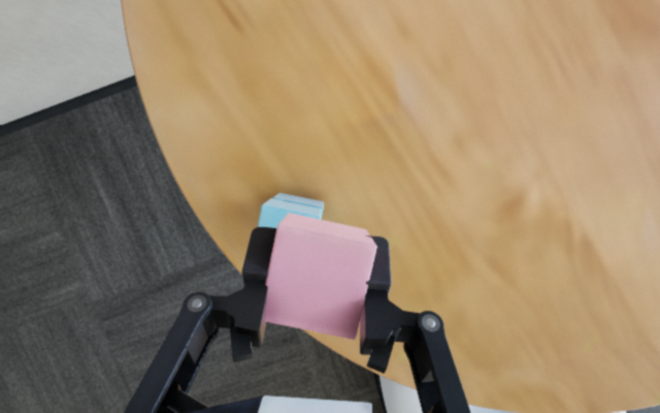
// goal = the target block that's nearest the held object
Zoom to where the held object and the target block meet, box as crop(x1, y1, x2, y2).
crop(200, 70, 460, 330)
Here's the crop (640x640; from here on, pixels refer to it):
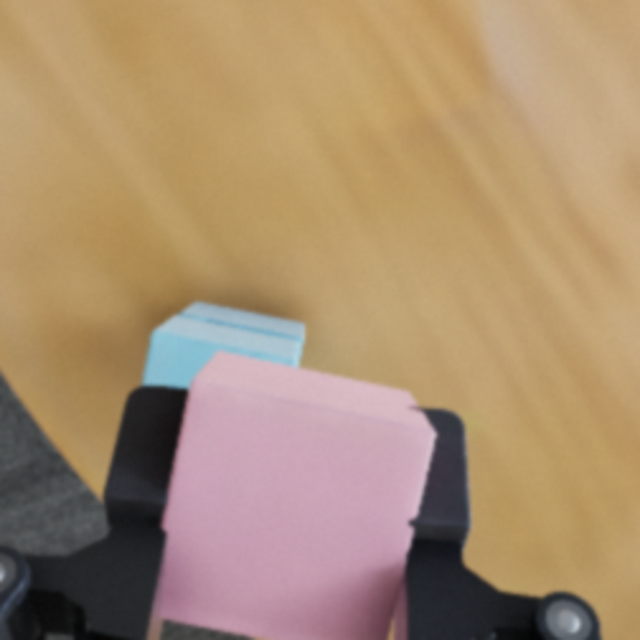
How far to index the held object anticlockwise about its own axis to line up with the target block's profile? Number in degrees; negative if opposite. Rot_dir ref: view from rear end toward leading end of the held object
0
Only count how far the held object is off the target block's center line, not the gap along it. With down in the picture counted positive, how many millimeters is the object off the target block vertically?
-2.8 mm
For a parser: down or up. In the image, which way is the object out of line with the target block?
up
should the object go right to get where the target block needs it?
no
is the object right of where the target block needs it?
yes
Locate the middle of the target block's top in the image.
(209, 416)
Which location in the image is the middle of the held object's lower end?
(293, 465)
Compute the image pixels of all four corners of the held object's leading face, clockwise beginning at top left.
(216, 349), (411, 391), (367, 578), (176, 538)
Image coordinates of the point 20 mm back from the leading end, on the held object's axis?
(290, 501)
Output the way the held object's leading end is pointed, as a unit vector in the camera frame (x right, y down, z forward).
[-0.01, -0.10, 1.00]
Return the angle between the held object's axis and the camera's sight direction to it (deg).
14
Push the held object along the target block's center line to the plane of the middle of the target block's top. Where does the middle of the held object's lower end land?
(298, 403)
